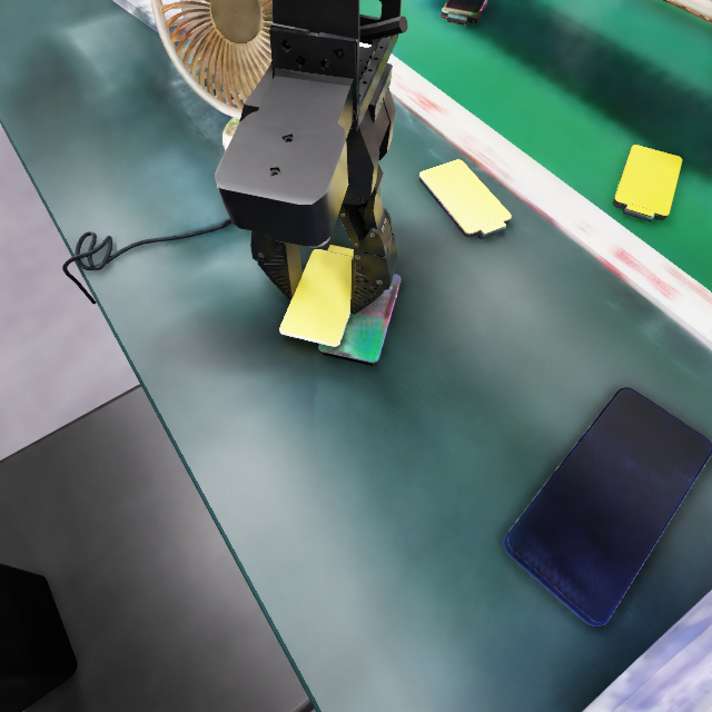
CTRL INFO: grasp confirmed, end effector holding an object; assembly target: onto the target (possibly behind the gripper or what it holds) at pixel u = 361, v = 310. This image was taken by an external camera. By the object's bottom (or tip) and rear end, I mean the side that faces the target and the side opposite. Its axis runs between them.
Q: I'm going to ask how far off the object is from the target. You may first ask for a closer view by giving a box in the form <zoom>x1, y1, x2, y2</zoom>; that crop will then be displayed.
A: <zoom>190, 200, 430, 440</zoom>
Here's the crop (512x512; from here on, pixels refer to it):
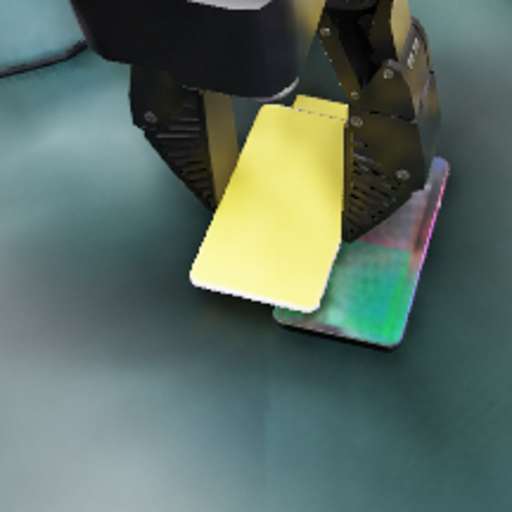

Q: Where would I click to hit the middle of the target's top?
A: (365, 235)

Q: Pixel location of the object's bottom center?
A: (287, 202)

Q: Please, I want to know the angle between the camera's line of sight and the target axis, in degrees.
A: 36°

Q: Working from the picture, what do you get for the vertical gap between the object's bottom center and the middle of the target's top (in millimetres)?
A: 6 mm

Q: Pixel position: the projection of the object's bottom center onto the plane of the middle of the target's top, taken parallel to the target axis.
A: (288, 211)

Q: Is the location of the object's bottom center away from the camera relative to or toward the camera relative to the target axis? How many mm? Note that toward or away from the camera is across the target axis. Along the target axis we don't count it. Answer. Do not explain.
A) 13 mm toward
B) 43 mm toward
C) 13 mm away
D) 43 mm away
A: C

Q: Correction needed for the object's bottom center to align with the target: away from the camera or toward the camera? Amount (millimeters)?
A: Toward, 13 mm

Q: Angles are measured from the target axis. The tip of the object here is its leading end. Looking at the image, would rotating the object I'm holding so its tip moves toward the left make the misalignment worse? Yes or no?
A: Yes

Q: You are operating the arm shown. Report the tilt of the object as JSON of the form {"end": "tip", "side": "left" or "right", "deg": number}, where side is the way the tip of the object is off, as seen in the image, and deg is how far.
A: {"end": "tip", "side": "left", "deg": 2}

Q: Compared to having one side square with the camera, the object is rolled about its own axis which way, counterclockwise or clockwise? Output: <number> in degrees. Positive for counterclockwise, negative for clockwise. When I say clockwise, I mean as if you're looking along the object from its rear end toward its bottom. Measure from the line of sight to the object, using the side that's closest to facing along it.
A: -19

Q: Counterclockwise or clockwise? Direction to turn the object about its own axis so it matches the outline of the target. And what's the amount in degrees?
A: 0°

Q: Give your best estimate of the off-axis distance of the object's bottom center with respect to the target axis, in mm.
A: 33 mm
